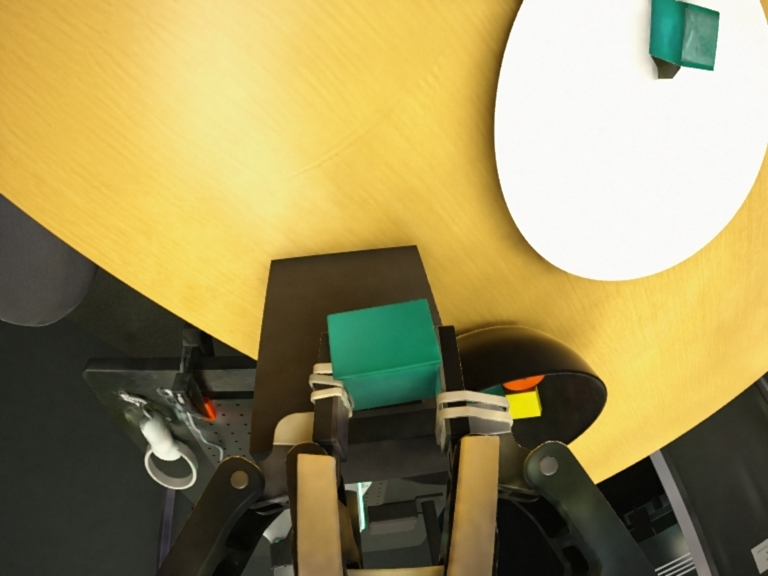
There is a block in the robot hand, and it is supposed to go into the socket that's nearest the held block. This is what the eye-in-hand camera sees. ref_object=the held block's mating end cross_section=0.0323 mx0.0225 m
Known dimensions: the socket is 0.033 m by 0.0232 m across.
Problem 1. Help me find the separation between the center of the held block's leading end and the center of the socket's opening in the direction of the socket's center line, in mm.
7 mm

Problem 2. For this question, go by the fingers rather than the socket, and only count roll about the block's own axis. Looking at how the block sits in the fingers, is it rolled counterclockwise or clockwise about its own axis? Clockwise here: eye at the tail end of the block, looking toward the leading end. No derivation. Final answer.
Counterclockwise

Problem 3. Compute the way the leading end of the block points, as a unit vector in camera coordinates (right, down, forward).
[0.08, 0.55, 0.83]

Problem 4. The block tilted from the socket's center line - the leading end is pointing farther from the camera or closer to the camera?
Farther

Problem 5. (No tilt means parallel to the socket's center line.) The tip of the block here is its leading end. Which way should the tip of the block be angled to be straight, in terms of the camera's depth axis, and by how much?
Toward the camera, 15°

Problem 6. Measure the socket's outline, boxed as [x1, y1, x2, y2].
[339, 355, 430, 412]

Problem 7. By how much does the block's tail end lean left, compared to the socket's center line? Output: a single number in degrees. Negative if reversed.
3

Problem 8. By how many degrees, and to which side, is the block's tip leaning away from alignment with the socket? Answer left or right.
3 degrees, right

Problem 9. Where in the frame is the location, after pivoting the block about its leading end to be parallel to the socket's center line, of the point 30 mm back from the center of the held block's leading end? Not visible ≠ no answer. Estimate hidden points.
x=387, y=322

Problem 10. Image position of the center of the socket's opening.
x=383, y=383

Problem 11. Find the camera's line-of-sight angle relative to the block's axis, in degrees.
21°

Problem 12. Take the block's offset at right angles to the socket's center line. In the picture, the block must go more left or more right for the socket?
More left

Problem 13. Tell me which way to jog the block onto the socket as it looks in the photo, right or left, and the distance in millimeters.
Left, 2 millimeters

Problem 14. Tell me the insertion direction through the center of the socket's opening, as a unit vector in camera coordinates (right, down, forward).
[0.03, 0.75, 0.66]

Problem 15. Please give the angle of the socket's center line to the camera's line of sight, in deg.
34°

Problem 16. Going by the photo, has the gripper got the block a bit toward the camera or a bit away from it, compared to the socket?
A bit toward the camera, 2 mm.

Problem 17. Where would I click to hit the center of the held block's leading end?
x=388, y=376

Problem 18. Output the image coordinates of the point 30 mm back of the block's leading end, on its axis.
x=382, y=343

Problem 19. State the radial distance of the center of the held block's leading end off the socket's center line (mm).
3 mm
